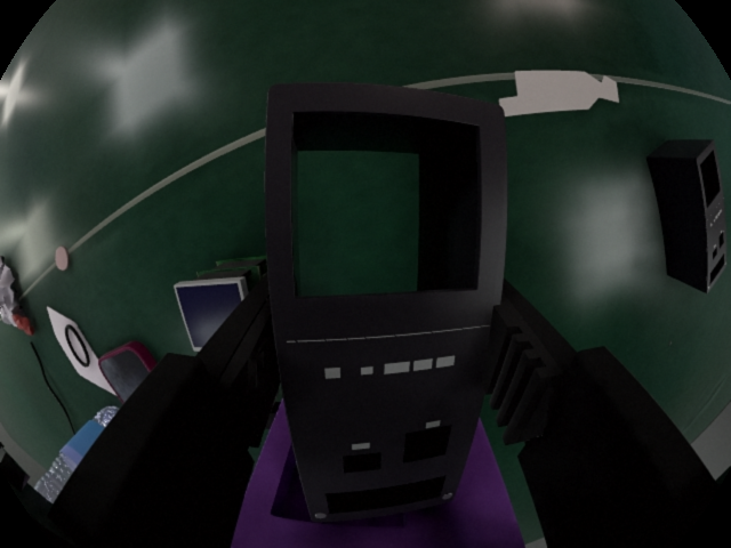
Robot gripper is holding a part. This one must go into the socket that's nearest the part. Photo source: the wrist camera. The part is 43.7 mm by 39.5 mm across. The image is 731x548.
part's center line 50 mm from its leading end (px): [373, 323]
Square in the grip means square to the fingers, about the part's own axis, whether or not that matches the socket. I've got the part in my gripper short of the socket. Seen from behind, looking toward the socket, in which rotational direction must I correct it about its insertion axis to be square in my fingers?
Clockwise
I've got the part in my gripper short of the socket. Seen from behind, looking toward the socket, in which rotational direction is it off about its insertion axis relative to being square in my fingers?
Counter-clockwise
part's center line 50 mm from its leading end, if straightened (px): [375, 332]
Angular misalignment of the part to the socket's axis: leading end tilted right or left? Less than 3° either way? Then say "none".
none
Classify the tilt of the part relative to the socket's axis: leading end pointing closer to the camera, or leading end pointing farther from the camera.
closer
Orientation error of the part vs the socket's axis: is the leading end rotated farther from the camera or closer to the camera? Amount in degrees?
closer, 5°
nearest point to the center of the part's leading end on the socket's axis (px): [343, 461]
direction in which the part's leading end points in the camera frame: [0.00, 0.98, 0.21]
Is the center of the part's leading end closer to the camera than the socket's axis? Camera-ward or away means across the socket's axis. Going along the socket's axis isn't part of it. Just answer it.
yes
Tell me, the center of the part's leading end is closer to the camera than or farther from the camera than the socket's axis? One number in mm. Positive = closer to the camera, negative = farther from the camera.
0.8
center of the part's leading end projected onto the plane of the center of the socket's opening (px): [371, 469]
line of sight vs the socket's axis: 34°
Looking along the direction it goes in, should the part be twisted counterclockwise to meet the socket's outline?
No.
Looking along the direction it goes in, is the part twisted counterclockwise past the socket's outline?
Yes.
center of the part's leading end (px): [371, 462]
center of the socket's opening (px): [343, 467]
